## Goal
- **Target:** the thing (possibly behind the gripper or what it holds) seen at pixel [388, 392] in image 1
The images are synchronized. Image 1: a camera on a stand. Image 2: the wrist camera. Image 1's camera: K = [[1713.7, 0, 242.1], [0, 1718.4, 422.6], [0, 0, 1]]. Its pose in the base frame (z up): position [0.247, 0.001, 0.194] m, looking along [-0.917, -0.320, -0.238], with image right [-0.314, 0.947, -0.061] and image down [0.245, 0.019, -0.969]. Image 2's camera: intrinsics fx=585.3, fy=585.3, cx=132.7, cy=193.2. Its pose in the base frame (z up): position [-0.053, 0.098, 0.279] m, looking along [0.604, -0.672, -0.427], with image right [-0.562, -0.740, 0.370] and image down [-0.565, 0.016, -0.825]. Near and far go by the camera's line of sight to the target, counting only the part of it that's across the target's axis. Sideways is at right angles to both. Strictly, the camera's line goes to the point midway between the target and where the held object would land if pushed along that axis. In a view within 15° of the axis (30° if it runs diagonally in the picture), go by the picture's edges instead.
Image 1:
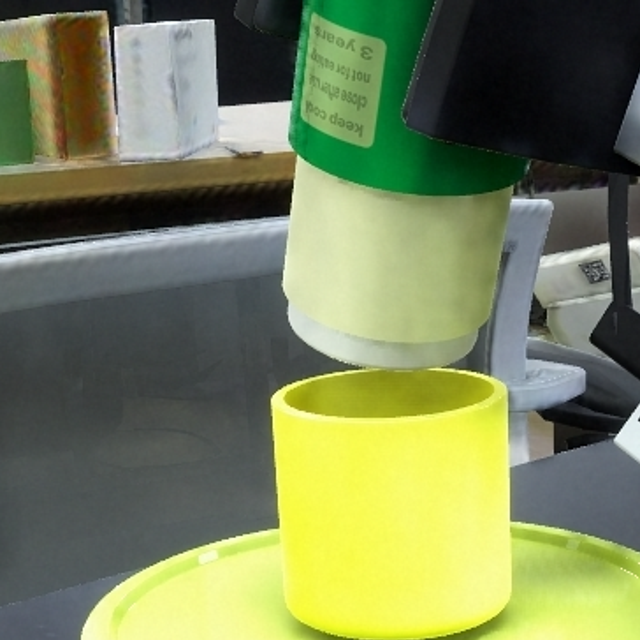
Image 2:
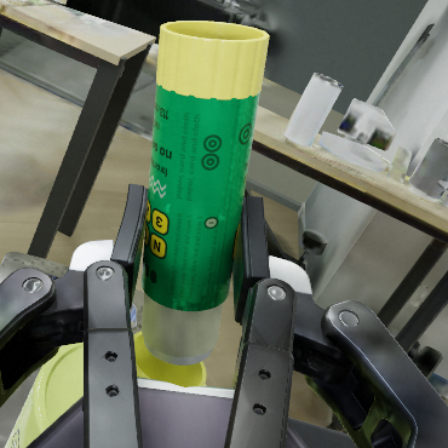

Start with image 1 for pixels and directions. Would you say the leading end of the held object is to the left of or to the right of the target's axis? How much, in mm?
Left, 0.6 mm
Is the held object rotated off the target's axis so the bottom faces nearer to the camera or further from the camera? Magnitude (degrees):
Further, 15.7°
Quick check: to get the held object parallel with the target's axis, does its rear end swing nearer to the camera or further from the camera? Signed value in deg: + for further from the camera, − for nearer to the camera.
+15.7
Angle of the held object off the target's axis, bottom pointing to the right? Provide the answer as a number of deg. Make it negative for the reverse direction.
-9.8
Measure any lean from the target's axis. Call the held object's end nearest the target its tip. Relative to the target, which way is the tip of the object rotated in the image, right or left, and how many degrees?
Left, 9.8 degrees
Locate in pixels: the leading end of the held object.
(381, 328)
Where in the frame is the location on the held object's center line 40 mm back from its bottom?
(426, 27)
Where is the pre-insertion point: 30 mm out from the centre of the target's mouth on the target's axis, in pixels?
(379, 162)
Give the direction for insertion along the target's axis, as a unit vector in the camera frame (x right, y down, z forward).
[0.06, 0.97, 0.24]
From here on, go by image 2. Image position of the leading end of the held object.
(178, 342)
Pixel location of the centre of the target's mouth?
(167, 360)
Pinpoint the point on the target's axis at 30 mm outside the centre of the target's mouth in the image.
(202, 298)
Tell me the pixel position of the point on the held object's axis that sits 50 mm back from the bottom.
(192, 218)
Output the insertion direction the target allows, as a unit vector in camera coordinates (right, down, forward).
[-0.37, 0.82, 0.43]
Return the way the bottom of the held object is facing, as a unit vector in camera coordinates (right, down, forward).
[-0.06, 0.90, 0.43]
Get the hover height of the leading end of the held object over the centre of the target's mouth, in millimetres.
8.7 mm
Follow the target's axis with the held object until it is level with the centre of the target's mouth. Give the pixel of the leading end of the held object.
(168, 359)
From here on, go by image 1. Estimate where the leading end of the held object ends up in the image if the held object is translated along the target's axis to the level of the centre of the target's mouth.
(384, 392)
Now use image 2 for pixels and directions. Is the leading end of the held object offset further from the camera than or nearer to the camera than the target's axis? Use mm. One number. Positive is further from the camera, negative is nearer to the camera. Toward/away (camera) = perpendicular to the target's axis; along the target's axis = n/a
+0.6
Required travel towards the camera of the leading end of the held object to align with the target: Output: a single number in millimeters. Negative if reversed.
+0.6
